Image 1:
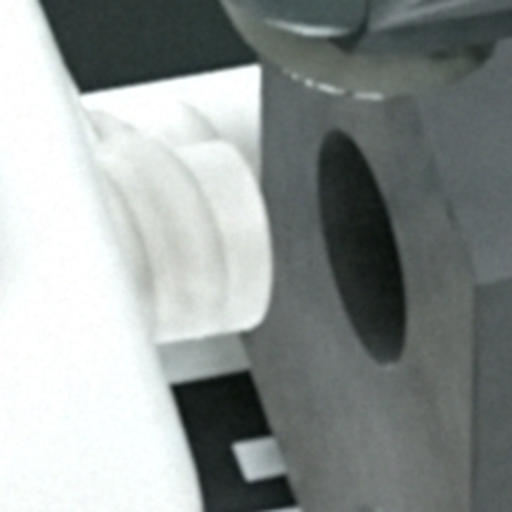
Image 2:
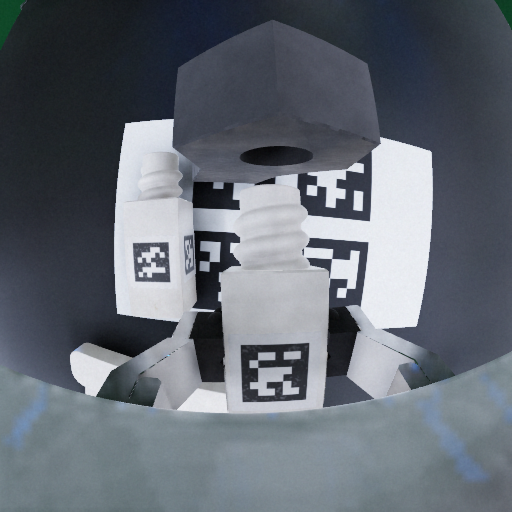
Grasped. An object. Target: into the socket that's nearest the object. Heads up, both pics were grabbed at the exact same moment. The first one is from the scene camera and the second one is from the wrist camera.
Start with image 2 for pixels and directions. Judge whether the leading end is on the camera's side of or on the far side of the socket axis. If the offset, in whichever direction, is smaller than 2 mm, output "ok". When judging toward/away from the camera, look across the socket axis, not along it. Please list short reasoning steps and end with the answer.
Image 2: leading end at (269, 191), socket at (276, 157)
Image 1: leading end at (238, 233), socket at (361, 248)
Let g be the gap along the axis, d the offset away from image 2's camera, and s the offset to the right in image 2
s ≈ -2.7 mm
In image 2 it looks 11.4 mm out along the axis: 0.96 g + 0.27 d = 11.4
In image 1 it looks -4.5 mm across the axis (down is positive): 0.77 d + 0.64 s = -4.5
Solving: g = 12.9 mm, d = -3.6 mm
Answer: camera's side
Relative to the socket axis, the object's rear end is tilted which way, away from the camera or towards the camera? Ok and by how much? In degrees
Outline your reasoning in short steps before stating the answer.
Leading end at (269, 191)
50 mm back along its center line: (272, 340)
If it were straight, that would be at (271, 334)
The difference has a component of 6.4 px towards the camera
At about 1.2 px/mm, that's 6.4 / 1.2 = 5.3 mm
Its rear end leans asin(5.3 / 50) = 6° that way, so its leading end points away from the camera
Answer: towards, 6°
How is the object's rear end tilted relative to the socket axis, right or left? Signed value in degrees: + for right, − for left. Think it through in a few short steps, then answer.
Leading end at (269, 191)
50 mm back along its center line: (272, 340)
If it were straight, that would be at (271, 334)
The difference has a component of 1.4 px right
At about 2.85 px/mm, that's 1.4 / 2.85 = 0.5 mm
Its rear end leans asin(0.5 / 50) = 1° that way, so its leading end points left
Answer: 1
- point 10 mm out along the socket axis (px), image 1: (273, 269)
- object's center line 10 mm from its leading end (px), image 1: (149, 247)
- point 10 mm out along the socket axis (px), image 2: (277, 184)
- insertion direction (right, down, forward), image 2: [-0.02, -0.99, -0.12]
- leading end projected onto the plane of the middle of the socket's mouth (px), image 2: (268, 154)
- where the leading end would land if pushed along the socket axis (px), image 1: (351, 206)
